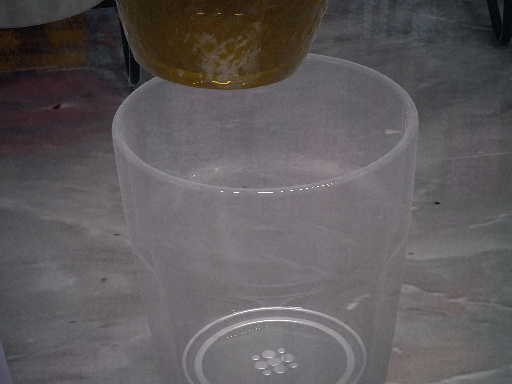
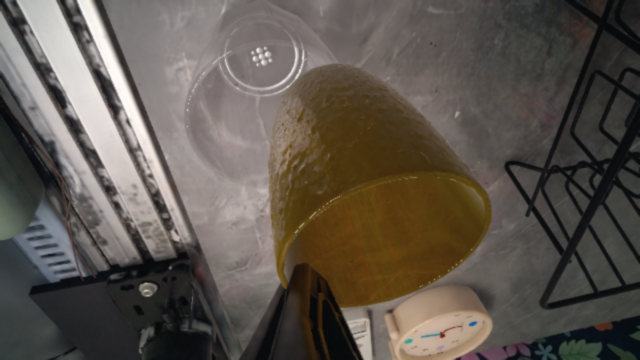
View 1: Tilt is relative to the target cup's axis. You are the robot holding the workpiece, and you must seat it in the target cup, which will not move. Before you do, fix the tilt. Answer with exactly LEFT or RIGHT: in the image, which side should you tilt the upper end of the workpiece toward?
LEFT
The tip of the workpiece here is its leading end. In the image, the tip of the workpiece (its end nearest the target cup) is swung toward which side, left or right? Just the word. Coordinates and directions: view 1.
left
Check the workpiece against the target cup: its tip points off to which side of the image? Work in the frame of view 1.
Left
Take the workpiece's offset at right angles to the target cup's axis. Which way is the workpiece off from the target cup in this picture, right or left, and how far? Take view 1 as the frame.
Left, 12.2 mm
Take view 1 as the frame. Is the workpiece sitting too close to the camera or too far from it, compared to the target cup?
Too far
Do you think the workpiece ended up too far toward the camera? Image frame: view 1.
No
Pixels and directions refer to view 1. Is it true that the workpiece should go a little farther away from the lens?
No
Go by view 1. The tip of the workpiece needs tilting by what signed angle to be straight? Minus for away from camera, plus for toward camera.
-3°
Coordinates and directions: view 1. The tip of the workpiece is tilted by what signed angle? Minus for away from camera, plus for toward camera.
+3°
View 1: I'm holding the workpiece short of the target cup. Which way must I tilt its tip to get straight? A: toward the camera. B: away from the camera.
B
